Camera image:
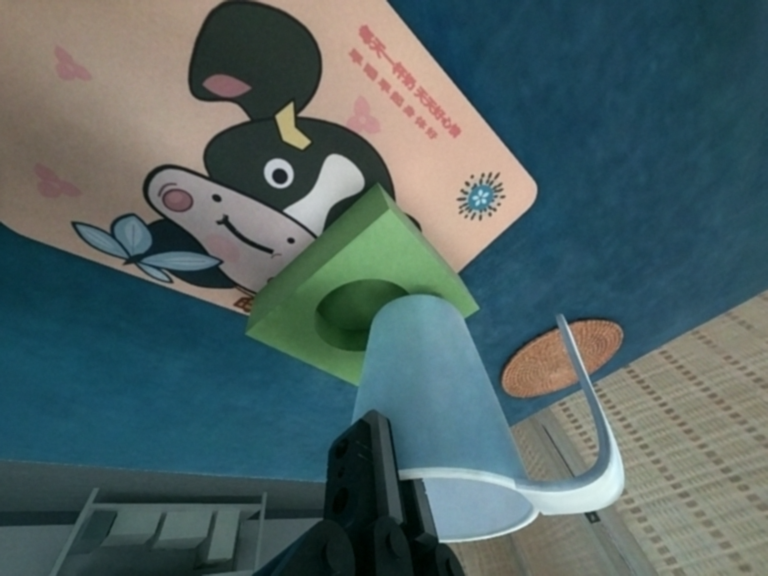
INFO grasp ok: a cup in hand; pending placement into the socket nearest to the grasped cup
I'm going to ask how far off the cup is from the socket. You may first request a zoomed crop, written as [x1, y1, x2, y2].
[260, 130, 690, 560]
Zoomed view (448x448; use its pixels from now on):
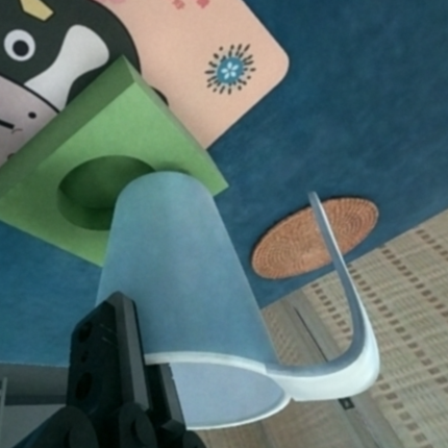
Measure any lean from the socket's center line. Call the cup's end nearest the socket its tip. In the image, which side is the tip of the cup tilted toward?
Right
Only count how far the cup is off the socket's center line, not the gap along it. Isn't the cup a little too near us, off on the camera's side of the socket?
No
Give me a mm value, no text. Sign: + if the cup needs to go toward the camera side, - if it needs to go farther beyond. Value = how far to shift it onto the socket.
14.3
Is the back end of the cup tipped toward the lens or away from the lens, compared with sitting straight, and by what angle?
Toward the lens, 6°
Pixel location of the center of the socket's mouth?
[110, 197]
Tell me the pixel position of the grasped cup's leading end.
[163, 206]
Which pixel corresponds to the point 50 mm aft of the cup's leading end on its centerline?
[170, 275]
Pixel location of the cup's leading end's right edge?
[210, 200]
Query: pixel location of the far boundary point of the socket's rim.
[121, 228]
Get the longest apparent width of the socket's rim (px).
107 px
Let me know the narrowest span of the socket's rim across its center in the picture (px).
74 px
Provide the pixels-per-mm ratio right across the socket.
1.6
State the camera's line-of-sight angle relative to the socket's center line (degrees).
47 deg
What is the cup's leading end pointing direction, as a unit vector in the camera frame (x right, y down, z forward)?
[0.03, -0.59, 0.81]
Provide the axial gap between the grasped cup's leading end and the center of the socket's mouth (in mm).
7.1 mm
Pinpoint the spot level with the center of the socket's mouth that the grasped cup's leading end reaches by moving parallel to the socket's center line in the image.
[160, 198]
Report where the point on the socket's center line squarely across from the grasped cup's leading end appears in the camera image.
[111, 205]
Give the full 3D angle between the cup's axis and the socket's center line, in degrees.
12 deg
